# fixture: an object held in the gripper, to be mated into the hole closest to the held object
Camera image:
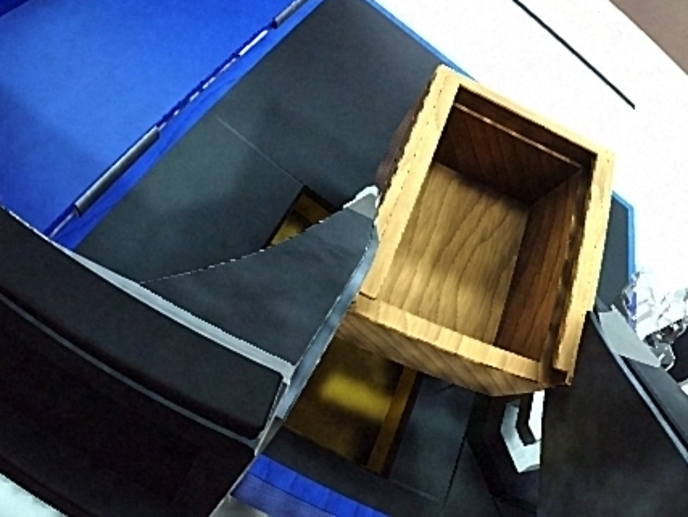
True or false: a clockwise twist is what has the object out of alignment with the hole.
False
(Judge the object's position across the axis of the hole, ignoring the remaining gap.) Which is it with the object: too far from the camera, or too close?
Too far from the camera, 23 mm.
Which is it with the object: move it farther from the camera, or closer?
Move it closer to the camera, 23 mm.
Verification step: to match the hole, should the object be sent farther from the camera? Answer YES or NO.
NO
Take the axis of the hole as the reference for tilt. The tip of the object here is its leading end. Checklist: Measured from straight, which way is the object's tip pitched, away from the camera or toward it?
The tip is pitched 18.6° away from the camera.
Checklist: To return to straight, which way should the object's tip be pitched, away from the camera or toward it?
The tip should be pitched 18.6° toward the camera.
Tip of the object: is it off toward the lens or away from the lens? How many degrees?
Away from the lens, 18.6°
